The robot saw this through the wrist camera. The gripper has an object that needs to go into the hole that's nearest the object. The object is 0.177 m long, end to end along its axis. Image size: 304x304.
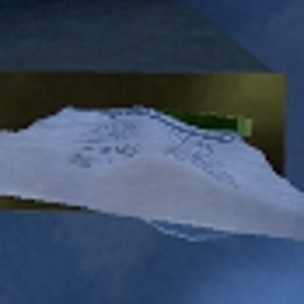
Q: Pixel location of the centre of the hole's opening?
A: (156, 120)
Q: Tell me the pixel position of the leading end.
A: (154, 122)
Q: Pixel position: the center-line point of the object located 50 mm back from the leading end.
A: (152, 133)
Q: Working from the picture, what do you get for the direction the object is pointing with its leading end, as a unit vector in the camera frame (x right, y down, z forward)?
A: [0.06, -0.04, 1.00]
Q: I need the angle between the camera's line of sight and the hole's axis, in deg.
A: 2°
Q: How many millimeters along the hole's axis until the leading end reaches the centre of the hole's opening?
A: Can't tell exactly from nearly end-on: roughly 0 to 31 mm. A side view would settle it.
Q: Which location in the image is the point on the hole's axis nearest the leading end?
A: (158, 124)
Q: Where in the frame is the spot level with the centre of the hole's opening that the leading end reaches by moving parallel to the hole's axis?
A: (152, 118)
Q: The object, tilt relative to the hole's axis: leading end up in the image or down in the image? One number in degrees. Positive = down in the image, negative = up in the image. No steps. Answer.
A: 0
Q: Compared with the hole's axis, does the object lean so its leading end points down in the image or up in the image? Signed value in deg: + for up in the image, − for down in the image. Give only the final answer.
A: 0
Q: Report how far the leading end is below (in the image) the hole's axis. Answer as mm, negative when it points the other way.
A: 0
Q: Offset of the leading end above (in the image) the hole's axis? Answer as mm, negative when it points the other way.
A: 0
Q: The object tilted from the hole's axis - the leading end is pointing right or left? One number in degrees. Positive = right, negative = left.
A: +1
